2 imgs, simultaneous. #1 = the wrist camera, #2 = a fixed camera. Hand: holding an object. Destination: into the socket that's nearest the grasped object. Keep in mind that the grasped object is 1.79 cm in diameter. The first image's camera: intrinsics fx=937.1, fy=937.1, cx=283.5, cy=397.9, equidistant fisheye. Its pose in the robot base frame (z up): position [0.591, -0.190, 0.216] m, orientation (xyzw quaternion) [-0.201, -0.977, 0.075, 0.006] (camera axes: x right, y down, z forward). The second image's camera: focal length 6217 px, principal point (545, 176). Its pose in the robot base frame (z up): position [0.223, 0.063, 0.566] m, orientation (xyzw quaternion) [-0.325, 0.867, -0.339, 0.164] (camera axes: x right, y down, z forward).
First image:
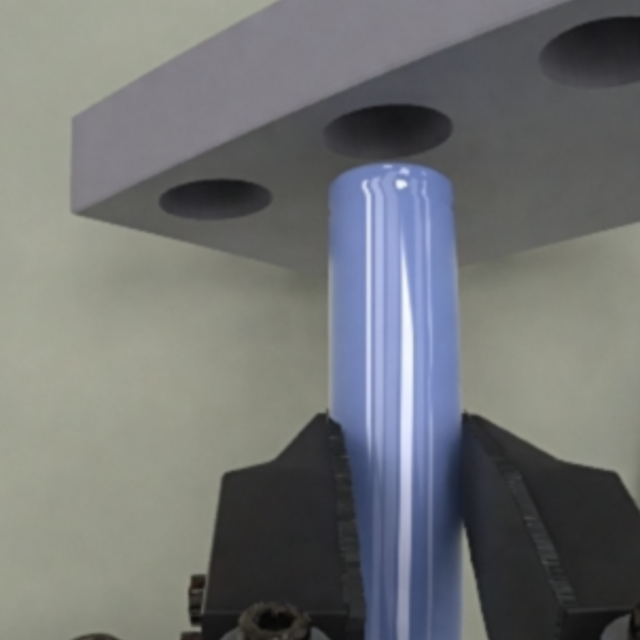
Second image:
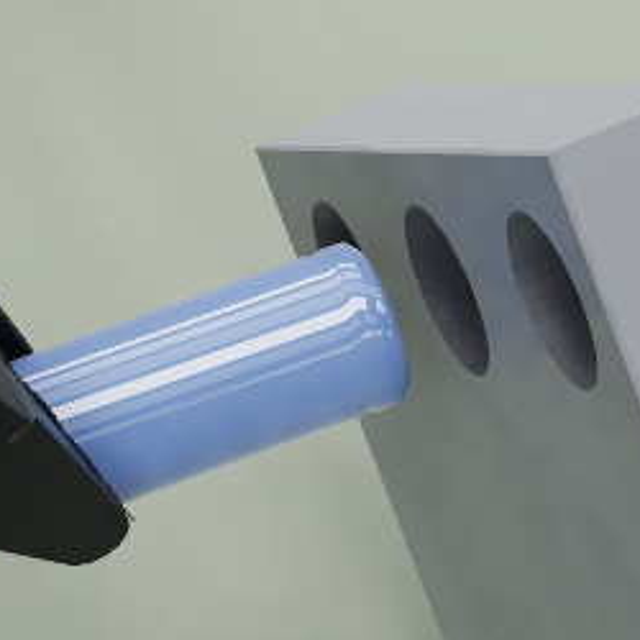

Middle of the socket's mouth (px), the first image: (387, 133)
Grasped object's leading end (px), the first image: (390, 183)
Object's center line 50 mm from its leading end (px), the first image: (396, 536)
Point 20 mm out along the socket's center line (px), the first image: (400, 262)
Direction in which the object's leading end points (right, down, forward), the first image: [0.01, -0.99, 0.15]
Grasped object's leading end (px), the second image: (378, 320)
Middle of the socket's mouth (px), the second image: (446, 290)
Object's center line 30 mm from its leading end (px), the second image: (113, 416)
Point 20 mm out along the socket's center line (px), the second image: (275, 363)
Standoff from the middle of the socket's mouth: 7.9 mm
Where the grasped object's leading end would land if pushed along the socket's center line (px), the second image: (445, 291)
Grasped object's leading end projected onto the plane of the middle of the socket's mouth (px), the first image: (385, 134)
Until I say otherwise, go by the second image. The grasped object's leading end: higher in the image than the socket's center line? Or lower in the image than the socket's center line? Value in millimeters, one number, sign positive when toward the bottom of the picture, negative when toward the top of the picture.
0.0
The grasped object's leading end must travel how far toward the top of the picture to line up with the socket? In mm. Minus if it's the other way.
0.0
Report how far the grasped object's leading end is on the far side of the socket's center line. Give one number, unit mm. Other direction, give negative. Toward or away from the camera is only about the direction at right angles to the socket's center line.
+0.4
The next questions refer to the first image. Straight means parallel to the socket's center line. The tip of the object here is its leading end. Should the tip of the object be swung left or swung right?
It should be swung left.
